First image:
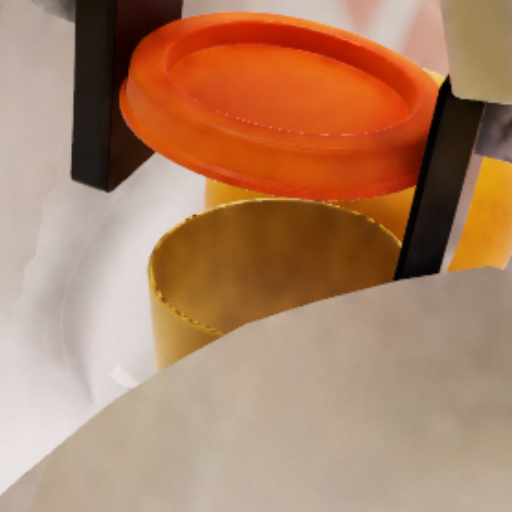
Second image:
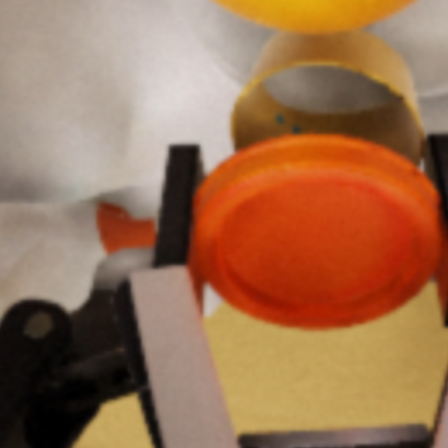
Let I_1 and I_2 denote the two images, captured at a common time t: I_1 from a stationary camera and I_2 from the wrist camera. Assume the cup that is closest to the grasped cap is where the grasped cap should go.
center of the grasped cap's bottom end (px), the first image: [288, 115]
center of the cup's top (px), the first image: [282, 260]
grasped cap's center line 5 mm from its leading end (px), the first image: [292, 87]
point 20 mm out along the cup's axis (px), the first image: [284, 158]
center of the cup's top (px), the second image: [327, 141]
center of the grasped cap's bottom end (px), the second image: [317, 228]
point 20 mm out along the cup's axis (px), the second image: [318, 200]
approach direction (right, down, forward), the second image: [0.08, -0.63, 0.77]
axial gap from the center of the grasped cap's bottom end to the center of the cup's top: 28.1 mm
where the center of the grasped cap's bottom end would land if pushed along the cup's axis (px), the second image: [330, 143]
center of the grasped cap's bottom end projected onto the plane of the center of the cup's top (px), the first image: [285, 263]
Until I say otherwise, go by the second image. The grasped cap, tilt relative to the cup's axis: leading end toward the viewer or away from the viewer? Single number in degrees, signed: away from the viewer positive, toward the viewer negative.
2
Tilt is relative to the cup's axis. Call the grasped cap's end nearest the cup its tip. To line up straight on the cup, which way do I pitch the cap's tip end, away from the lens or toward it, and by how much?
Toward the lens, 2°
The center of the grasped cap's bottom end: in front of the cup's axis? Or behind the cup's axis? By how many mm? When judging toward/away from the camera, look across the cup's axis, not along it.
0.4 mm behind
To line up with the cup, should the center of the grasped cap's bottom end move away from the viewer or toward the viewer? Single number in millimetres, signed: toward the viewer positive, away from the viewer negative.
0.4
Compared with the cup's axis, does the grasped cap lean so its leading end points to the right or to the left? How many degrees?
7 deg left
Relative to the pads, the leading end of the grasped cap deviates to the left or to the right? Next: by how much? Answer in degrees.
2 deg right
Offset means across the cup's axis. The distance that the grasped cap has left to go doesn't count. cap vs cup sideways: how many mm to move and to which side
0.8 mm, left
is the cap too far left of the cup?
no
